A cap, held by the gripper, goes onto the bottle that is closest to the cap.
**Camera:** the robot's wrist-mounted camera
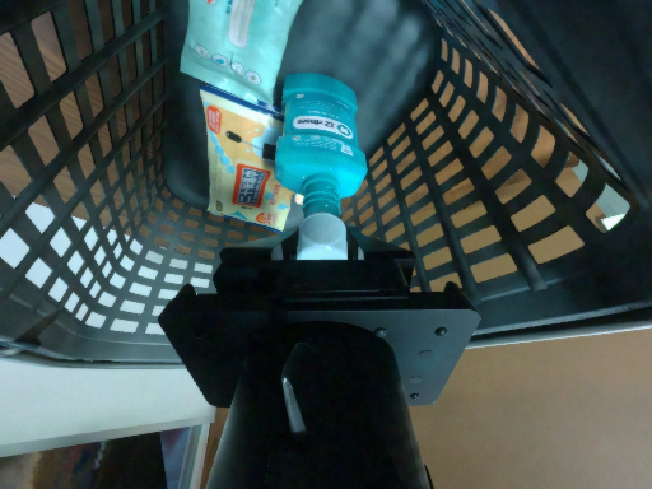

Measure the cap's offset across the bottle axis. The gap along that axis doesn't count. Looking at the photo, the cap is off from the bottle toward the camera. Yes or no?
No

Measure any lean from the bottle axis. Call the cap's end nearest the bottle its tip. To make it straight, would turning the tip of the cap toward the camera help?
Yes
